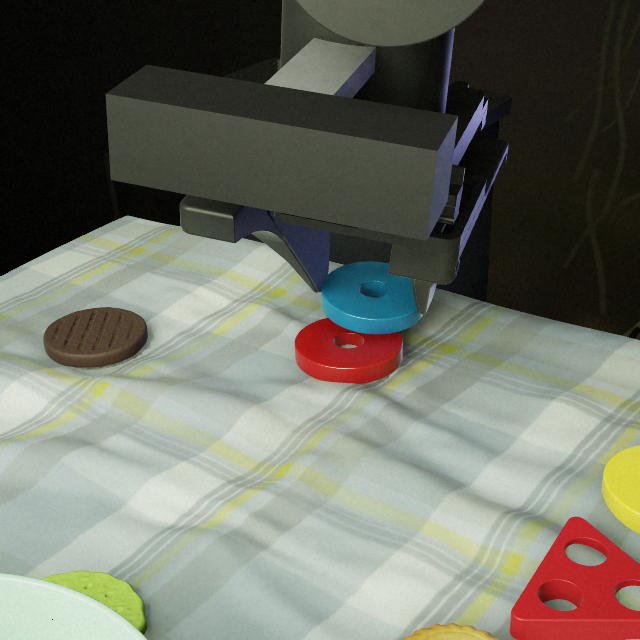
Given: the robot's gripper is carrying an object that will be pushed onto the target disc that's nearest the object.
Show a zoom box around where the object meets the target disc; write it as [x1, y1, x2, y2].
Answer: [230, 140, 530, 440]
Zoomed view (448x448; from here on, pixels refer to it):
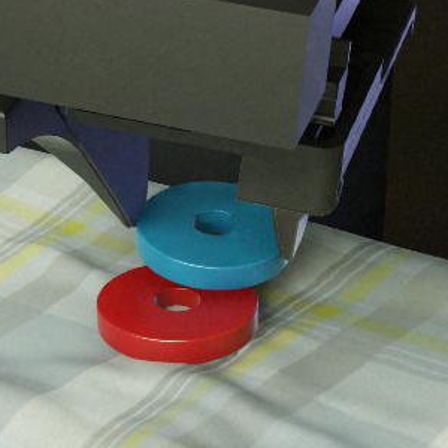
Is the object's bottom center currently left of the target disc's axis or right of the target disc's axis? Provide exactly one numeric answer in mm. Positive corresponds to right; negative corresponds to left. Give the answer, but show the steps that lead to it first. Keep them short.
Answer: Bottom at (213, 245), target disc at (177, 299)
Gap along the axis ≈ 4.0 mm
Pushed straight on, it lands at (213, 257)
Its miss has a component of 36.1 px right
Scale that way ≈ 3.52 px/mm
Offset = 36.1 / 3.52 = 10.3 mm
=> 10.3
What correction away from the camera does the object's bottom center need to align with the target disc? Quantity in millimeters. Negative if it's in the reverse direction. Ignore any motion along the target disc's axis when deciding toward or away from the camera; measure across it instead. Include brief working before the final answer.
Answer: Bottom at (213, 245), target disc at (177, 299)
Gap along the axis ≈ 4.0 mm
Pushed straight on, it lands at (213, 257)
Its miss has a component of 41.1 px farther from the camera
Scale that way ≈ 1.68 px/mm
Offset = 41.1 / 1.68 = 24.5 mm
=> -24.5
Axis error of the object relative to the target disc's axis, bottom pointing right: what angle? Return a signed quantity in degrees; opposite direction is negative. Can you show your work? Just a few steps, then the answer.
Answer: Bottom at (213, 245)
10 mm back along its center line: (215, 216)
If it were straight, that would be at (213, 214)
The difference has a component of 2.0 px right
At about 3.49 px/mm, that's 2.0 / 3.49 = 0.6 mm
Its top leans asin(0.6 / 10) = 3° that way, so its bottom points left
=> -3
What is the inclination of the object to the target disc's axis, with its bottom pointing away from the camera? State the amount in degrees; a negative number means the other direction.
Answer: 7
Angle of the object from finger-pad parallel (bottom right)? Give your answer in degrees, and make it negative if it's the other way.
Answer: 0
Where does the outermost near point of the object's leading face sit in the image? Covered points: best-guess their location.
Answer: (213, 291)
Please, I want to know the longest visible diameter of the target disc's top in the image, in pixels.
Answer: 161 px
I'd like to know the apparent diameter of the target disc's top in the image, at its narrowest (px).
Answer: 80 px
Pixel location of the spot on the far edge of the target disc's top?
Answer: (177, 260)
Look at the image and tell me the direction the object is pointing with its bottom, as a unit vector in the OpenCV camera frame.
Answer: [-0.03, 0.81, 0.58]
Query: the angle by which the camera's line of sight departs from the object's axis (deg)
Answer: 56 deg
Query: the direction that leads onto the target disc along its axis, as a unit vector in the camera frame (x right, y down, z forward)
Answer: [0.02, 0.88, 0.47]
